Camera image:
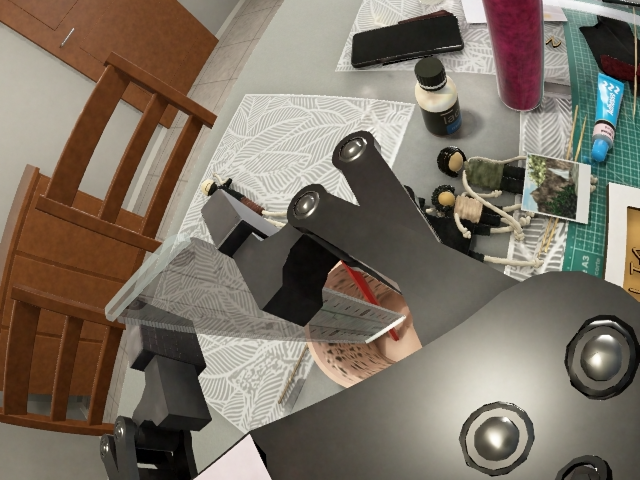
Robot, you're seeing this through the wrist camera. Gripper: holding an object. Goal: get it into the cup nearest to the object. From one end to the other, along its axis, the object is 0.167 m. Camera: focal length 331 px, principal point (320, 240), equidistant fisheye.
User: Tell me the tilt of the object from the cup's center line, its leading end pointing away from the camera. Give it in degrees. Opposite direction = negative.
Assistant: -1
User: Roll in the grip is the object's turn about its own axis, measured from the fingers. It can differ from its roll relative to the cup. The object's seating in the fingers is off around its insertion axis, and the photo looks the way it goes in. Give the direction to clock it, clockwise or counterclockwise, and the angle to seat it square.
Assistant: counterclockwise, 13°
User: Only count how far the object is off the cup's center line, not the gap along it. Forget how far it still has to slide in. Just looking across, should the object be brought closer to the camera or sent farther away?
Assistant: farther away
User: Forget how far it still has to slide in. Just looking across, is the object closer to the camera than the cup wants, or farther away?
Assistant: closer
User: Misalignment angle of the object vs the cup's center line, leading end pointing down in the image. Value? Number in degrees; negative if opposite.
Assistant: 1
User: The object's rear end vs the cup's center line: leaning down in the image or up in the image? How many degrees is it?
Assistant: Up, 1°
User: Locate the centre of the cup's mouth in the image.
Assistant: (368, 320)
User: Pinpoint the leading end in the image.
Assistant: (386, 329)
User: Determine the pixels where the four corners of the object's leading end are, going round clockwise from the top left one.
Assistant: (367, 340), (405, 315), (406, 318), (368, 343)
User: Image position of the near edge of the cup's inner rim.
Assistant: (435, 327)
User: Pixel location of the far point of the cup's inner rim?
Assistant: (309, 312)
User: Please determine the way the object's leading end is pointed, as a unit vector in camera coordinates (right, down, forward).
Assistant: [0.46, 0.29, 0.84]
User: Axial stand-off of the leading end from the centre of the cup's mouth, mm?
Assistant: 1.7 mm
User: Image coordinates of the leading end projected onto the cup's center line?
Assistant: (367, 320)
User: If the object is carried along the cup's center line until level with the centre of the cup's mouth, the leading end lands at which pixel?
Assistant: (387, 329)
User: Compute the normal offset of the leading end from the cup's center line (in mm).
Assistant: 14.1 mm
